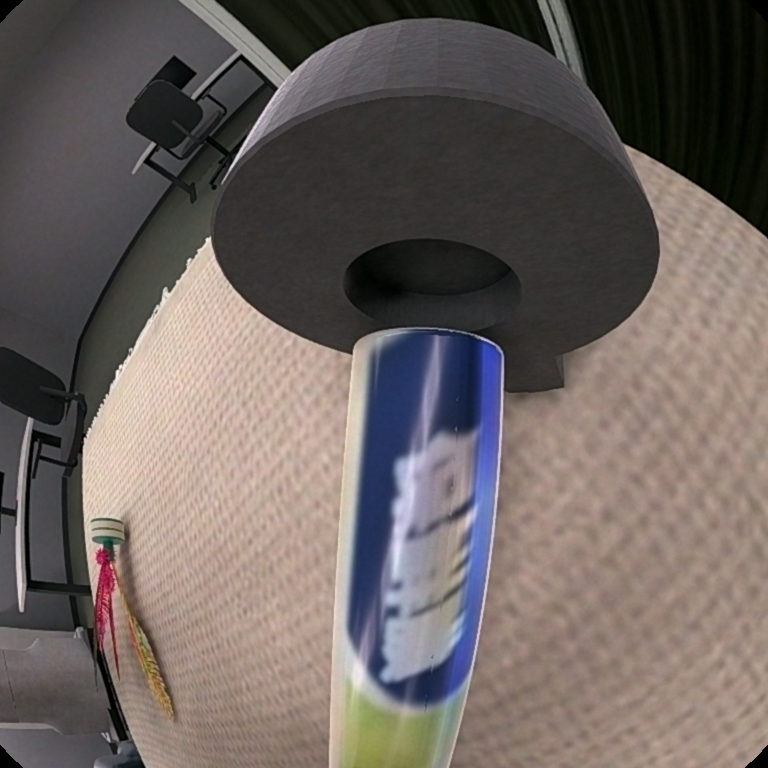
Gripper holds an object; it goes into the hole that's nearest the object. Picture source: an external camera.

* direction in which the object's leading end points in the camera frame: [0.07, -0.98, 0.16]
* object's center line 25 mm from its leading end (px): [423, 447]
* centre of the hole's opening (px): [432, 295]
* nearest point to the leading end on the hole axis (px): [430, 316]

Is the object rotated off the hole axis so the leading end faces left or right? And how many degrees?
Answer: 1.3° left

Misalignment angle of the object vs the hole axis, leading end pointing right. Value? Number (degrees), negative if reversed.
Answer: -1.3
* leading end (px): [428, 348]
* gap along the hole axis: 5 mm
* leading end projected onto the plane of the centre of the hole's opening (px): [430, 331]
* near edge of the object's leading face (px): [430, 324]

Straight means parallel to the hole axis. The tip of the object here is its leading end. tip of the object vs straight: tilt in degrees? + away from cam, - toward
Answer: -7.2°

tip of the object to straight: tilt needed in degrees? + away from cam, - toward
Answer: +7.2°

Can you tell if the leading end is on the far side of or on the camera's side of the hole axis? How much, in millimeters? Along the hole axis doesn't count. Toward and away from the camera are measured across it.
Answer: 18 mm to the far side

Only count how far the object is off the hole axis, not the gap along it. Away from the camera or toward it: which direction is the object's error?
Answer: Away from the camera.
